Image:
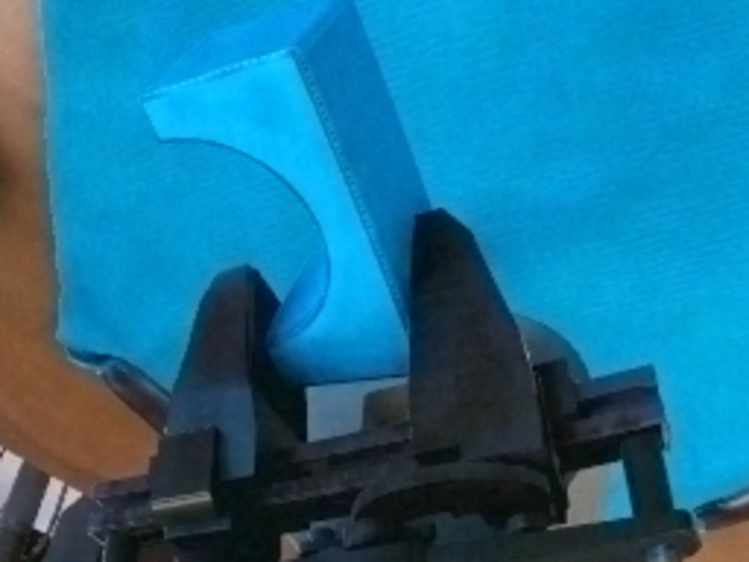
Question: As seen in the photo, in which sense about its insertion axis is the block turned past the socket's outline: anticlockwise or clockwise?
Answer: clockwise
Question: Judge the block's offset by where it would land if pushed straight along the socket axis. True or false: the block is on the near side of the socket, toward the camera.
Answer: True
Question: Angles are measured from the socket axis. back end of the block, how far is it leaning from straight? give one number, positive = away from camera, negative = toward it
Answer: +6°
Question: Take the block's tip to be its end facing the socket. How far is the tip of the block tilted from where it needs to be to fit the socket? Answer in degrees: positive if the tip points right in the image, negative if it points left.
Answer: -5°
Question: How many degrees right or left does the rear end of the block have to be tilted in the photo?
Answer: 5° left.
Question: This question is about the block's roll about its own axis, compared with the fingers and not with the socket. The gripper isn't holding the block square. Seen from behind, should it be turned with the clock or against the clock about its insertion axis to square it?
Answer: It should be turned against the clock.
